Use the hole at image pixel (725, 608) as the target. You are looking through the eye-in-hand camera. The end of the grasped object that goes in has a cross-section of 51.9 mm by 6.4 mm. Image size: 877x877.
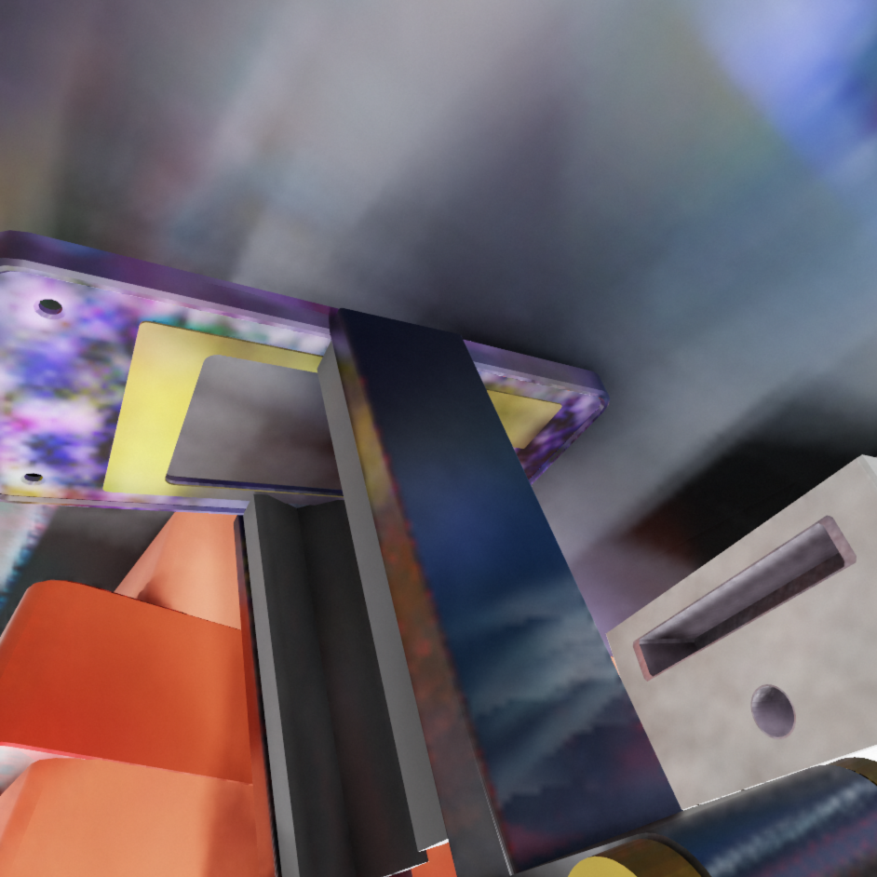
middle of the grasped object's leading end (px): [543, 459]
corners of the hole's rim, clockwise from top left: [637, 640], [820, 521], [847, 565], [651, 677]
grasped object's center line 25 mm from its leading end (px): [451, 447]
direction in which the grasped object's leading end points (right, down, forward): [0.83, 0.11, 0.55]
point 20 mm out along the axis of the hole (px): [654, 608]
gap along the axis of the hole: 28.3 mm
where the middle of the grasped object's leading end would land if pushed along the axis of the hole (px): [636, 472]
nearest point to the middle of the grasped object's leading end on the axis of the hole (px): [620, 607]

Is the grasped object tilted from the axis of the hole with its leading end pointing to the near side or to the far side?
far side

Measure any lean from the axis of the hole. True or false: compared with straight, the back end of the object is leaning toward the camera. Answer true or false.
true

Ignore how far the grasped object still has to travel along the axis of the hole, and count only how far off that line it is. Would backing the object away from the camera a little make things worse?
Yes

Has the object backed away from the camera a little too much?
Yes

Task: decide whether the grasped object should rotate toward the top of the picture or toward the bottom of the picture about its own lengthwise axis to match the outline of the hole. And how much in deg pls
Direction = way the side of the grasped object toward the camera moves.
0°

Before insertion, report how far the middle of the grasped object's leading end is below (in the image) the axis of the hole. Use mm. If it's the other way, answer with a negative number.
-28.9

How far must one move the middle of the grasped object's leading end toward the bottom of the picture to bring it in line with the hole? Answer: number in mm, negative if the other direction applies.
+28.9

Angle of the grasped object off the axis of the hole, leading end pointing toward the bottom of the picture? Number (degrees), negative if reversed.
-1
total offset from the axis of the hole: 40.8 mm
